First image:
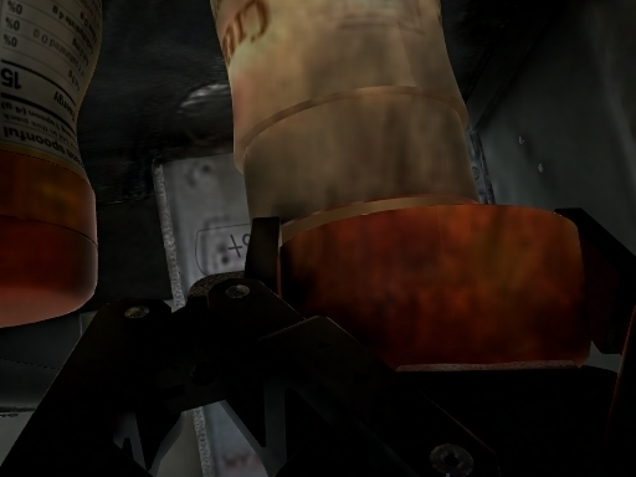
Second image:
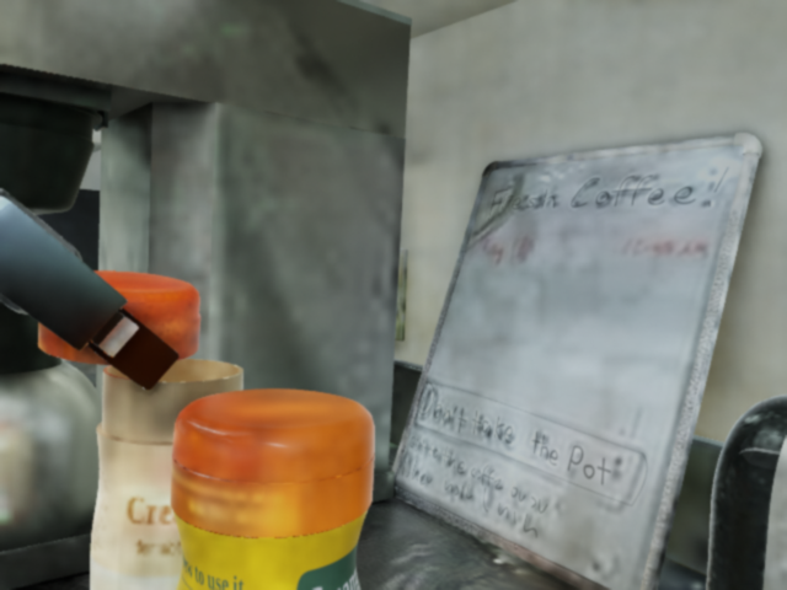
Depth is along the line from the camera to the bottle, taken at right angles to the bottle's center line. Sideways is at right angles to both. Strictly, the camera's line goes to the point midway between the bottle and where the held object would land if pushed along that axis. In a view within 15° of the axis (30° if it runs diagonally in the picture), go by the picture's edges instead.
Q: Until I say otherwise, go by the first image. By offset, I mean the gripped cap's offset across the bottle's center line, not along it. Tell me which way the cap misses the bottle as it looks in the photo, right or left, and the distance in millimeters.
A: Right, 14 millimeters
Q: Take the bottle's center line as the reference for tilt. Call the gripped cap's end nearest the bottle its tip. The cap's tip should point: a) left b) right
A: a
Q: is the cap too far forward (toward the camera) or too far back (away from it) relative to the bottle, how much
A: too far forward, 22 mm
